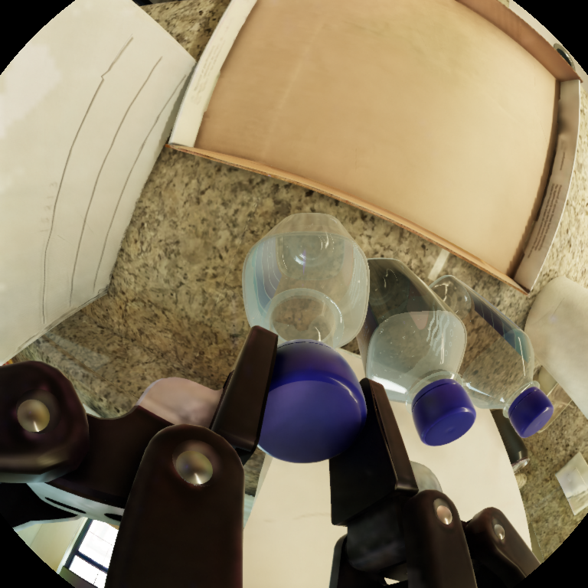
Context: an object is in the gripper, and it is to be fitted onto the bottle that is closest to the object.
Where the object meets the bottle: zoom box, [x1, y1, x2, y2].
[200, 280, 420, 500]
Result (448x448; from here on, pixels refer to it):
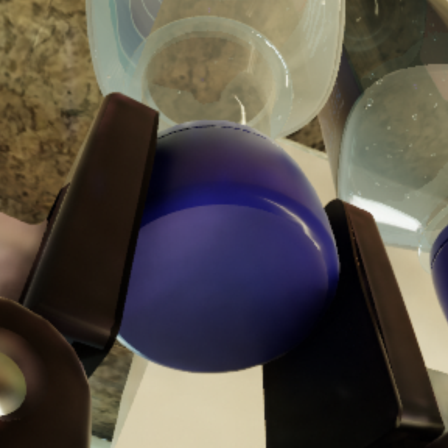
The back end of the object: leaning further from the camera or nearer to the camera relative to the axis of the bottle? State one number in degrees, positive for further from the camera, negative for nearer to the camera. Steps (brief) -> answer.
Leading end at [208, 206]
20 mm back along its center line: [215, 290]
If it were straight, that would be at [198, 314]
The difference has a component of 22.0 px nearer to the camera
At about 4.87 px/mm, that's 22.0 / 4.87 = 4.5 mm
Its back end leans asin(4.5 / 20) = 13° that way, so its leading end points further from the camera
So: -13
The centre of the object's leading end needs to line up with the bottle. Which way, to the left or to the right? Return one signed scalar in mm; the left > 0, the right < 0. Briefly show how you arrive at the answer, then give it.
Leading end at [208, 206], bottle at [200, 154]
Gap along the axis ≈ 10.0 mm
Pushed straight on, it lands at [211, 165]
Its miss has a component of 12.1 px to the right
Scale that way ≈ 6.11 px/mm
Offset = 12.1 / 6.11 = 2.0 mm
So: 2.0
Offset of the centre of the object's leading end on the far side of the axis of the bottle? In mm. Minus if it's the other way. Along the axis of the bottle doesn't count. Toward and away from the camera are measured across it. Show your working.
Leading end at [208, 206], bottle at [200, 154]
Gap along the axis ≈ 10.0 mm
Pushed straight on, it lands at [211, 165]
Its miss has a component of 9.7 px further from the camera
Scale that way ≈ 4.8 px/mm
Offset = 9.7 / 4.8 = 2.0 mm
So: 2.0
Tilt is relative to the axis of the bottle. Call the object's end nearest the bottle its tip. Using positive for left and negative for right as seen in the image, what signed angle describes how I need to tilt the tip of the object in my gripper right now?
-5°
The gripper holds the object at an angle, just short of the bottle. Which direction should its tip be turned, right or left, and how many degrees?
Right, 5 degrees
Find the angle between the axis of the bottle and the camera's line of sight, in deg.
37°
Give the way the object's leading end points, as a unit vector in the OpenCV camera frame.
[-0.01, -0.18, 0.98]
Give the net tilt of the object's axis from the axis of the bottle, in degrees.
14°
